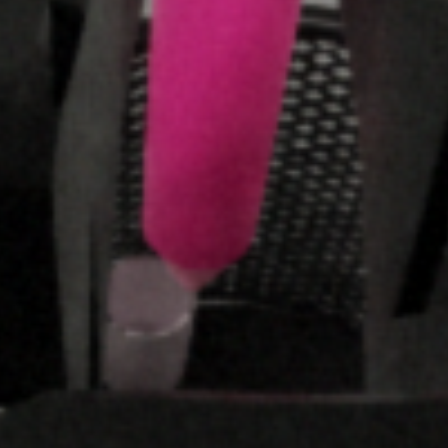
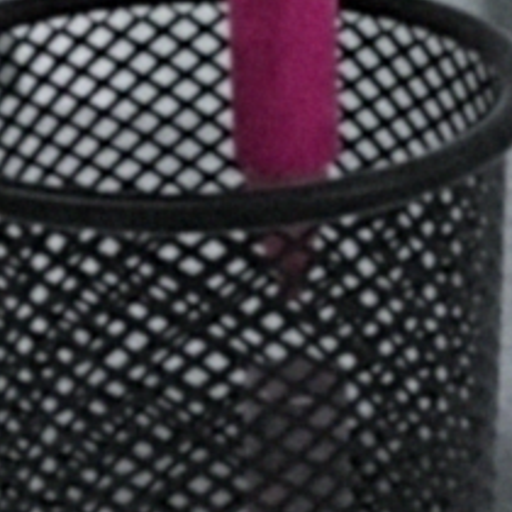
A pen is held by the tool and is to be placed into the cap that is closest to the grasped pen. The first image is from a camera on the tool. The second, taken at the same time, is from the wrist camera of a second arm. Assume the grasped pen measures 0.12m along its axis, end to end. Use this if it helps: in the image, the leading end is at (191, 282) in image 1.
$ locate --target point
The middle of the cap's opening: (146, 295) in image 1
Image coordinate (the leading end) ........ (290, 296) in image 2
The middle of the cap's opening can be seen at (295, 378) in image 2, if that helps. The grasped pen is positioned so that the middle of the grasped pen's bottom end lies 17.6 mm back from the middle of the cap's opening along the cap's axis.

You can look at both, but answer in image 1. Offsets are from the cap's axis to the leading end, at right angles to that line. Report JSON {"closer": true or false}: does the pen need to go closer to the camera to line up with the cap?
{"closer": false}
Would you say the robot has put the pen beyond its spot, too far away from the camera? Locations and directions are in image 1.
No
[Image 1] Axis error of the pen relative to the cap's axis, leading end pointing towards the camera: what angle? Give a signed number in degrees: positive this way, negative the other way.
0
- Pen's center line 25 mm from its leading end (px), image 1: (200, 215)
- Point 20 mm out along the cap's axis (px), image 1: (150, 248)
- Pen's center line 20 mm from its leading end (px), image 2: (286, 172)
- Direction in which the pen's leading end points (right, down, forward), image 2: [0.03, 0.94, 0.33]
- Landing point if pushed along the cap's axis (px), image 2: (292, 402)
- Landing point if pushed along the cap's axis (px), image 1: (185, 322)
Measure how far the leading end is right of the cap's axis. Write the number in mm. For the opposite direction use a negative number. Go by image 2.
-0.5
